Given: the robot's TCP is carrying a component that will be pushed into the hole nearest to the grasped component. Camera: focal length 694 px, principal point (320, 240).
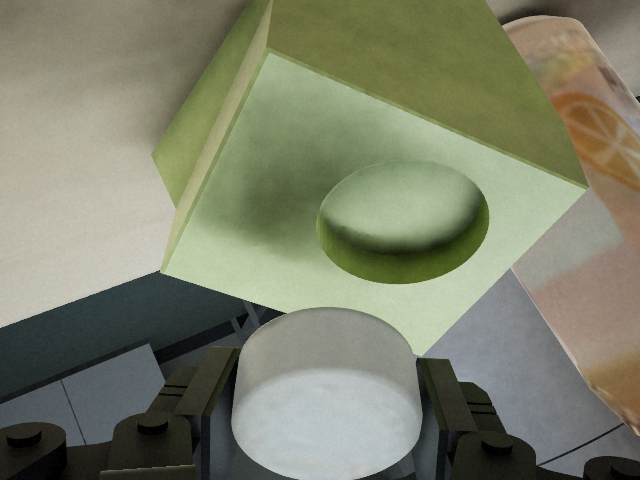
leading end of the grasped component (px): (326, 367)
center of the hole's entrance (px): (401, 227)
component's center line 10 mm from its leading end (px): (326, 404)
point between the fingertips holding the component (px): (327, 403)
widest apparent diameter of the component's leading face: 176 px
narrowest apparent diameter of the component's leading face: 116 px
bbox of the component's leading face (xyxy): [238, 304, 414, 421]
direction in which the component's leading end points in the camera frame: [0.00, -0.64, 0.77]
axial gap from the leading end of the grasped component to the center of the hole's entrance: 29.2 mm
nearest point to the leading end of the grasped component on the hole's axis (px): (410, 325)
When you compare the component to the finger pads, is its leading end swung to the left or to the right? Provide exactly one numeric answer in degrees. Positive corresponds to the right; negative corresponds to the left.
-3
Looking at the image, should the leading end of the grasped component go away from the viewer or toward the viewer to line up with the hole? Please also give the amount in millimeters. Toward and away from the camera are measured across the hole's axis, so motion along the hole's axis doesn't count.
toward, 14.2 mm
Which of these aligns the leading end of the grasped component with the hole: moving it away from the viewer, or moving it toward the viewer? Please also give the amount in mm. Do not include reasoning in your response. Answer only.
toward, 14.2 mm
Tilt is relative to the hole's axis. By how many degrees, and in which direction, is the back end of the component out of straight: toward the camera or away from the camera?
5°, toward the camera
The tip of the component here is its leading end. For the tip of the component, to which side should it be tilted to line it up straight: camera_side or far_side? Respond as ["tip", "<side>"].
["tip", "camera_side"]
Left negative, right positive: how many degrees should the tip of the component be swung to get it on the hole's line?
2°
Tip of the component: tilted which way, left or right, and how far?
2° to the left
